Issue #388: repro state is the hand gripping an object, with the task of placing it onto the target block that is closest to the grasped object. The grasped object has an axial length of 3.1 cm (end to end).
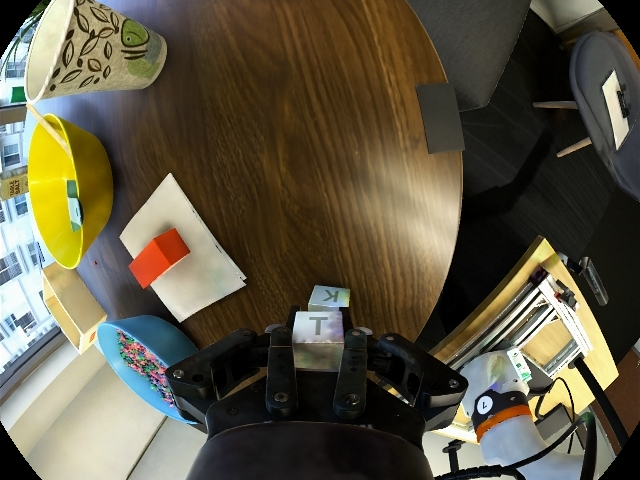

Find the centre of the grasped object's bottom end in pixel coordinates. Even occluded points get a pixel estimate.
(319, 328)

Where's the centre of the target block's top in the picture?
(326, 321)

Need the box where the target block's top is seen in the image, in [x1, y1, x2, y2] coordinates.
[307, 303, 348, 338]

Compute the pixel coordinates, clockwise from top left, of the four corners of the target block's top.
(307, 303), (348, 308), (344, 338), (307, 333)

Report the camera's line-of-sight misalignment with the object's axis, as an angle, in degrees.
39

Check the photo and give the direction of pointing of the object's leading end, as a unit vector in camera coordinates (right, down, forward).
[0.03, -0.33, 0.95]

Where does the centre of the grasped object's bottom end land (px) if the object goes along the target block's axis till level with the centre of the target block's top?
(323, 311)

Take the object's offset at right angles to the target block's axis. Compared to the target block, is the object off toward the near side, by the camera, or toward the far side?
Toward the near side, 8.9 mm.

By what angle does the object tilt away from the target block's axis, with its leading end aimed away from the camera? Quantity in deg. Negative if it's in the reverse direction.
+3

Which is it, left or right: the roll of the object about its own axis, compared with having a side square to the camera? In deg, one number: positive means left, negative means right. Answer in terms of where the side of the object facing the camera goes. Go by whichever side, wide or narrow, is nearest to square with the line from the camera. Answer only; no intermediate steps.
+3

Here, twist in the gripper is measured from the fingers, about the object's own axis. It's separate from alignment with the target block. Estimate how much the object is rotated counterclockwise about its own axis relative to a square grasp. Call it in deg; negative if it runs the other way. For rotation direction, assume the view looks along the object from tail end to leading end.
+2

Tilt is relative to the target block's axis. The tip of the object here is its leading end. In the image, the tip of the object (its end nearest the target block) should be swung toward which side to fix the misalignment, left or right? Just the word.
right
